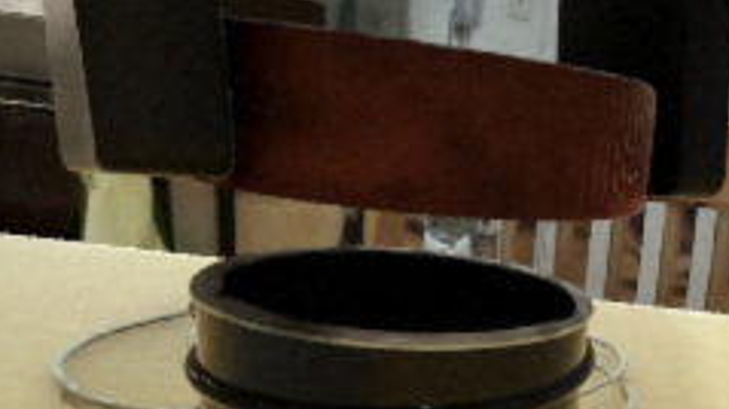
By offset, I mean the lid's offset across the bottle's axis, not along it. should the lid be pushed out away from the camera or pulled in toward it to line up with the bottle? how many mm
pulled in toward the camera, 2 mm
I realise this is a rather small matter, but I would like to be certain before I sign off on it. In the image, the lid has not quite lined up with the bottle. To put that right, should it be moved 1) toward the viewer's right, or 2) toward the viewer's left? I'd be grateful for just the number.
2
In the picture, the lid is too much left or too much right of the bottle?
Too much right
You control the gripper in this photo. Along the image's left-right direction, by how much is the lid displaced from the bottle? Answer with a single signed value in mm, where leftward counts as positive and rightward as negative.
-1 mm
